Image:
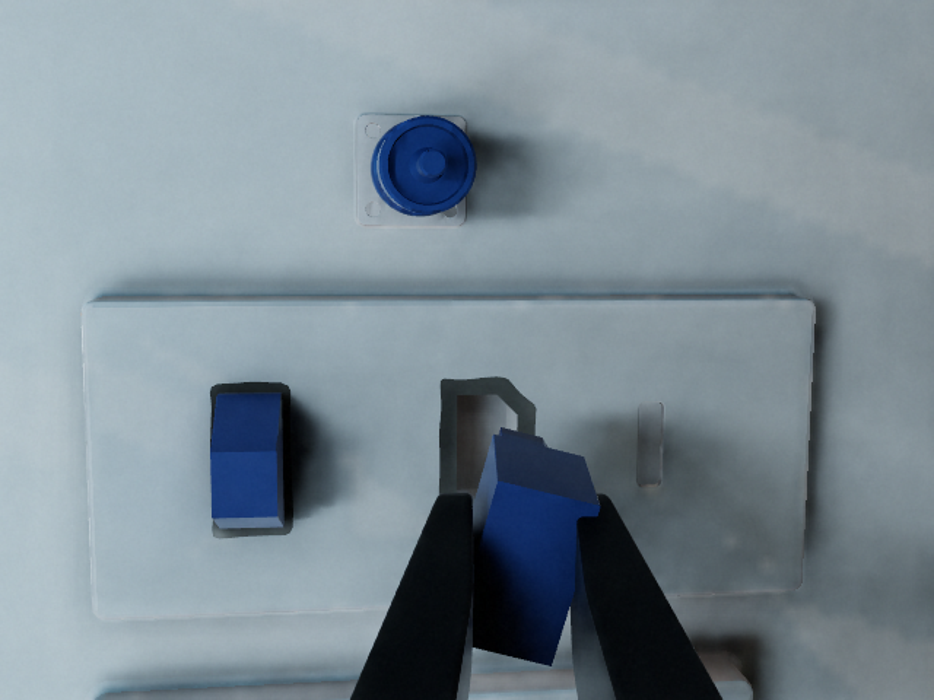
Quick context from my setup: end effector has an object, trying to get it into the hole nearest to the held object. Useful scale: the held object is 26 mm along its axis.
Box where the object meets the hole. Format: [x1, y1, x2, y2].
[390, 390, 690, 690]
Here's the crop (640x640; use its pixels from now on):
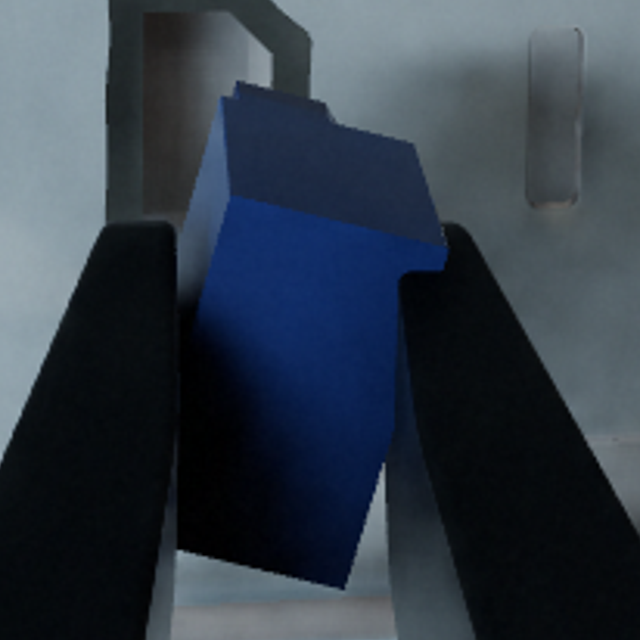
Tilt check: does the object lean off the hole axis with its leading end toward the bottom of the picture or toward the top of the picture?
up
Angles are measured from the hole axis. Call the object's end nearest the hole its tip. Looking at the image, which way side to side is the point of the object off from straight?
Right
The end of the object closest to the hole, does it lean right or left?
It leans right.
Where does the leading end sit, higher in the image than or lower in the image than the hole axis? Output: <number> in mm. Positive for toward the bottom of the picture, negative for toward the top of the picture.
0.0
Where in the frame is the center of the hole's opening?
(207, 130)
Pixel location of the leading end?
(262, 211)
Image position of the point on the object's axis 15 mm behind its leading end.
(272, 308)
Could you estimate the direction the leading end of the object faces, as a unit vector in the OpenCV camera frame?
[0.00, -0.26, 0.97]
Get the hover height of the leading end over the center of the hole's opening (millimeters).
24.1
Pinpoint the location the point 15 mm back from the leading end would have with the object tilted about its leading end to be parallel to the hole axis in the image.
(308, 276)
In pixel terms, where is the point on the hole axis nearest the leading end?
(265, 211)
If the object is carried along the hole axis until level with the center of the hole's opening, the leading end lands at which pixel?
(205, 130)
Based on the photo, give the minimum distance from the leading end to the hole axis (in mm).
0.2
